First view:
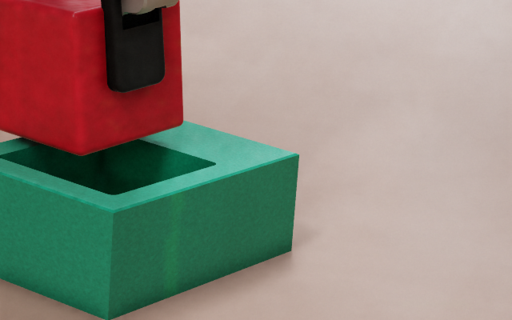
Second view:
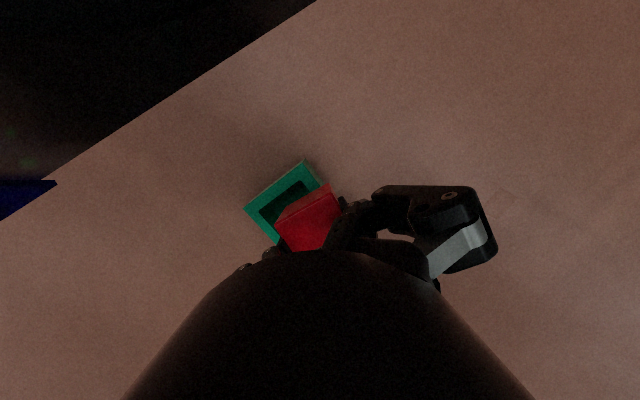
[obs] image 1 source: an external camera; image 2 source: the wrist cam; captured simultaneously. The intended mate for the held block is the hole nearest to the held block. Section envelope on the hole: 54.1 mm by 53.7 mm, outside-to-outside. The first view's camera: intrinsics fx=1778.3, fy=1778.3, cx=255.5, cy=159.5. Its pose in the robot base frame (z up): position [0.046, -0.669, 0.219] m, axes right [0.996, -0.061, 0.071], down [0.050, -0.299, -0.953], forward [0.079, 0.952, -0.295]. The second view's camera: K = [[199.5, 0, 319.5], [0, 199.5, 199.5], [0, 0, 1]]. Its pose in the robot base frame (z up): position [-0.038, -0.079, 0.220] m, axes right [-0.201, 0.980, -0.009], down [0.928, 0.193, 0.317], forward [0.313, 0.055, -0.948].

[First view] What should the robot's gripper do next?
Swing the held block's rear end 5° right, pivoting on its leading end. Twist it 6° counterclockwise, as seen from its rear end. Move the held block 7 mm right and 22 mm closer to the camera. Then slide it straight in.

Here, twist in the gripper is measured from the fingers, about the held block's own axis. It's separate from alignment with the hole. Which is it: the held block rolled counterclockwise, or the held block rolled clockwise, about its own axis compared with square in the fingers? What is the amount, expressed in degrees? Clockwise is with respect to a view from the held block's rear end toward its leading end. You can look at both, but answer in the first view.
0°
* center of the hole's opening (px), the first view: (108, 160)
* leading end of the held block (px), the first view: (88, 128)
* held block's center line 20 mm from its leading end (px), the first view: (86, 73)
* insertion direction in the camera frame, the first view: [-0.07, 0.95, 0.29]
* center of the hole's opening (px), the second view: (295, 216)
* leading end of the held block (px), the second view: (319, 215)
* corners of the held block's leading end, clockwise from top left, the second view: (284, 207), (328, 181), (353, 224), (310, 246)
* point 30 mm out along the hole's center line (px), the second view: (291, 230)
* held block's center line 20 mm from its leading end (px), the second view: (319, 222)
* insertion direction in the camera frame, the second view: [0.01, -0.32, 0.95]
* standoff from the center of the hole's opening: 4 mm
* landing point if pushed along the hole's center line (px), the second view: (319, 213)
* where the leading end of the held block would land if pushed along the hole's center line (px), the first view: (88, 140)

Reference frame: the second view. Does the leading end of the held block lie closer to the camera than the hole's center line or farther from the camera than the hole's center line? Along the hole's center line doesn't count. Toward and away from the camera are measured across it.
closer

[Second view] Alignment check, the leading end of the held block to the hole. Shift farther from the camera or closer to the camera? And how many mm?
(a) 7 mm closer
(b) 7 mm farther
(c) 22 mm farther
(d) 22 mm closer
b
